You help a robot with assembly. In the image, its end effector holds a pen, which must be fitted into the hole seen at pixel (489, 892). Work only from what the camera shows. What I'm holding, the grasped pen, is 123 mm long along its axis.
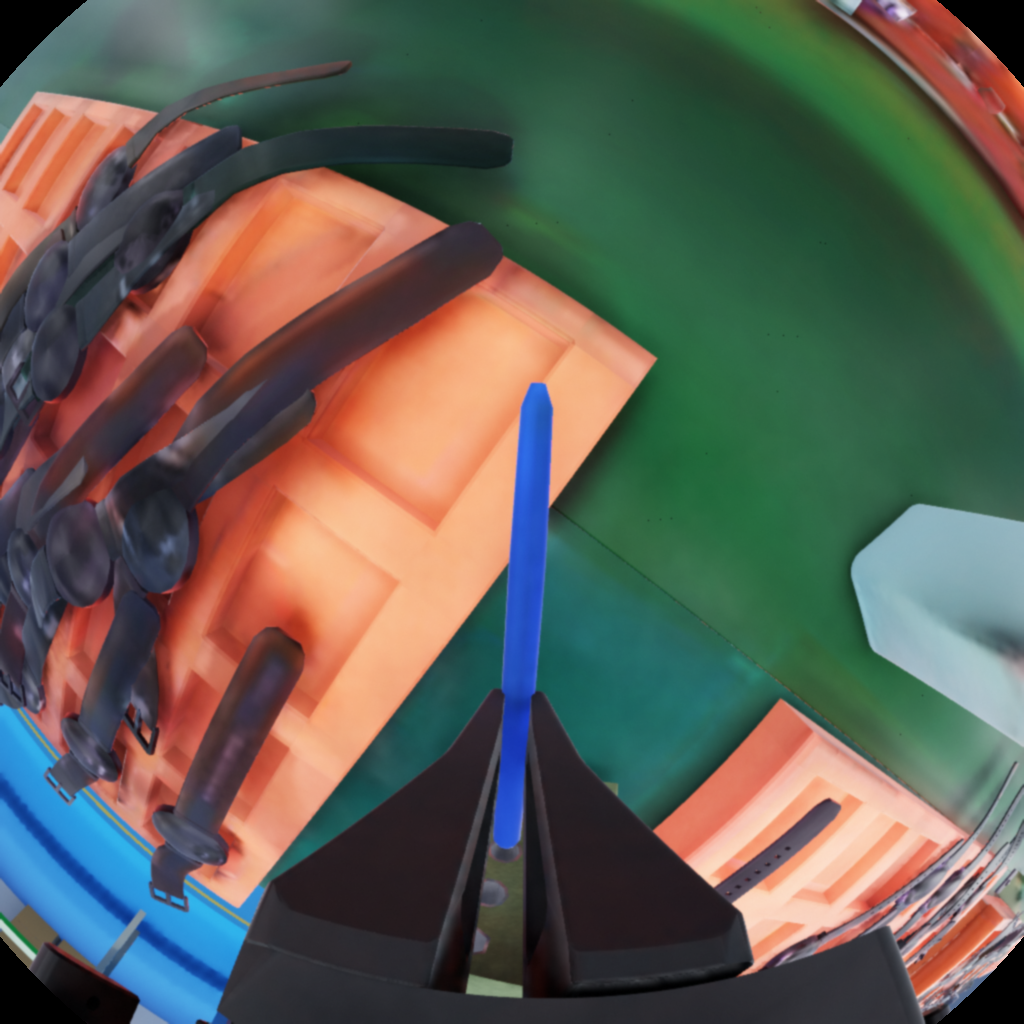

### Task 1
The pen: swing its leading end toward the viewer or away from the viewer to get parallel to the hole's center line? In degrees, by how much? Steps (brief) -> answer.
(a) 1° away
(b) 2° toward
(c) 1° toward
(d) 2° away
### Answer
Leading end at (506, 842)
50 mm back along its center line: (516, 707)
If it were straight, that would be at (520, 704)
The difference has a component of 2.9 px toward the viewer
At about 2.13 px/mm, that's 2.9 / 2.13 = 1.4 mm
Its rear end leans asin(1.4 / 50) = 2° that way, so its leading end points away from the viewer
=> b

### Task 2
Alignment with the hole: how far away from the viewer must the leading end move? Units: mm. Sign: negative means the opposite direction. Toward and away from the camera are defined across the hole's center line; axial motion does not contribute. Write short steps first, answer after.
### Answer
Leading end at (506, 842), hole at (489, 892)
Gap along the axis ≈ 15.2 mm
Pushed straight in, it lands at (502, 871)
Its miss has a component of 22.0 px away from the viewer
Scale that way ≈ 2.4 px/mm
Offset = 22.0 / 2.4 = 9.2 mm
=> -9.2

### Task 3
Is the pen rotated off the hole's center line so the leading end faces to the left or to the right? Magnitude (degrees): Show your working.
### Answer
Leading end at (506, 842)
50 mm back along its center line: (516, 707)
If it were straight, that would be at (520, 704)
The difference has a component of 3.7 px to the left
At about 4.22 px/mm, that's 3.7 / 4.22 = 0.9 mm
Its rear end leans asin(0.9 / 50) = 1° that way, so its leading end points to the right
=> right, 1°

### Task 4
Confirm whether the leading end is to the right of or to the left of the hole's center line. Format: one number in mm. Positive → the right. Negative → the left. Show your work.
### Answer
Leading end at (506, 842), hole at (489, 892)
Gap along the axis ≈ 15.2 mm
Pushed straight in, it lands at (502, 871)
Its miss has a component of 11.3 px to the right
Scale that way ≈ 3.34 px/mm
Offset = 11.3 / 3.34 = 3.4 mm
=> 3.4

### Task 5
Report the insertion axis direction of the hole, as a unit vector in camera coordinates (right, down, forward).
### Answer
[-0.08, 0.99, 0.12]

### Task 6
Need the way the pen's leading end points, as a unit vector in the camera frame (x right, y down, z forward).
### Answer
[-0.06, 0.99, 0.15]

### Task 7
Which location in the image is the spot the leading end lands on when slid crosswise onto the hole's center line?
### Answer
(491, 863)
